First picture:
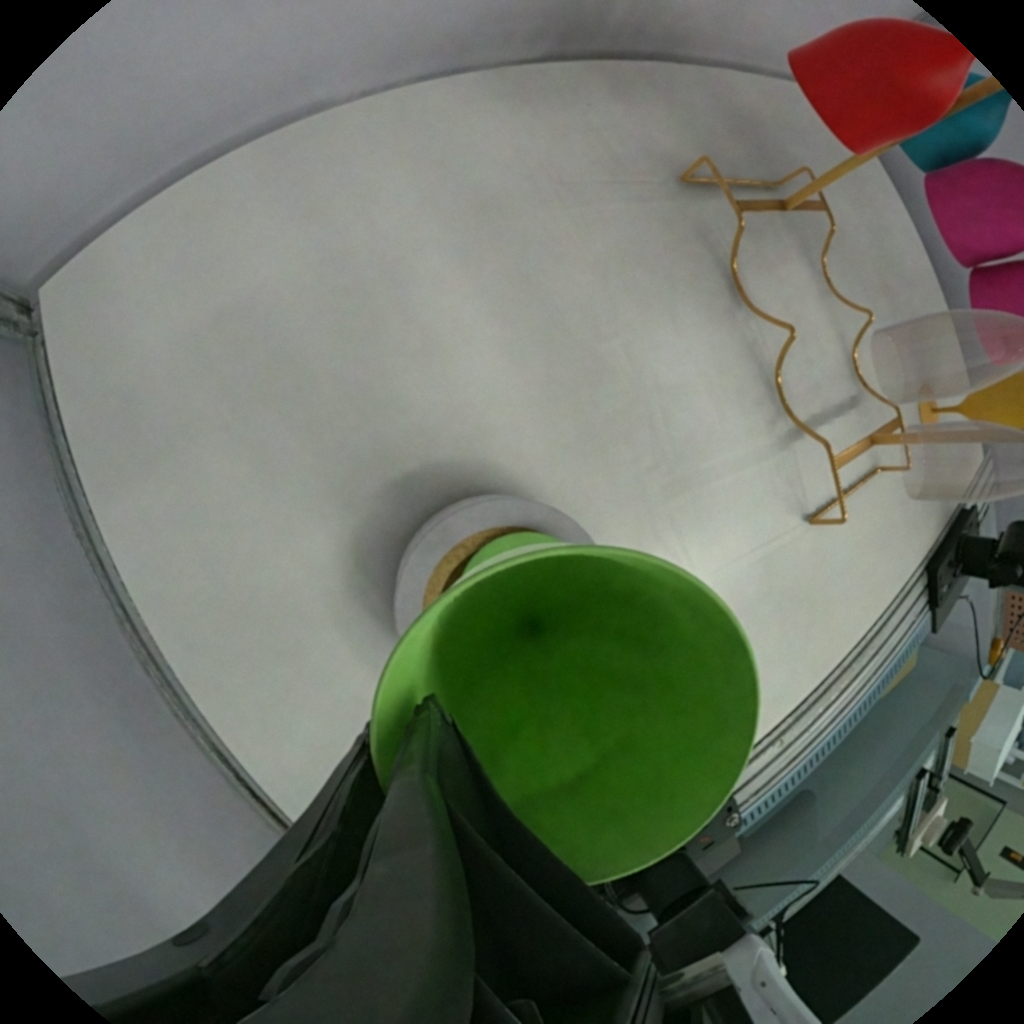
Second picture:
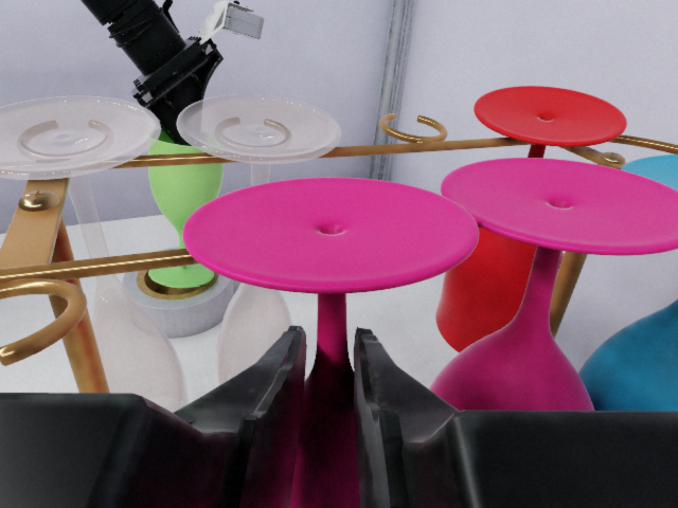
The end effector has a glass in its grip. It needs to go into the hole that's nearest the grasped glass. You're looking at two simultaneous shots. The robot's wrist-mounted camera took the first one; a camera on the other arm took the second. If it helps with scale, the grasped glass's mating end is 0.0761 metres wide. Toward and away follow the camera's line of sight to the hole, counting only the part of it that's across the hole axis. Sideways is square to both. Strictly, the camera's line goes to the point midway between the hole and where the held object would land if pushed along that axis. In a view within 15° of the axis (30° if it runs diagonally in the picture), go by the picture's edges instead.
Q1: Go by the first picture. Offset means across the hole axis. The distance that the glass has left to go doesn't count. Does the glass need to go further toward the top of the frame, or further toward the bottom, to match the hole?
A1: Further toward the bottom

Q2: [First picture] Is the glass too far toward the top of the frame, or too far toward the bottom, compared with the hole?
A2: Too far toward the top

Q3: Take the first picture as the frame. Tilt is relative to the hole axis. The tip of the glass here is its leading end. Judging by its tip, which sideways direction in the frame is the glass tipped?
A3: Right

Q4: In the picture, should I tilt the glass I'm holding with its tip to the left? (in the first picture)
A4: Yes

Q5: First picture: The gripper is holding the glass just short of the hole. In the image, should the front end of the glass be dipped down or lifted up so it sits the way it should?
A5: up

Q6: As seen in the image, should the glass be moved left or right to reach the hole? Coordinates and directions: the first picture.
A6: Left
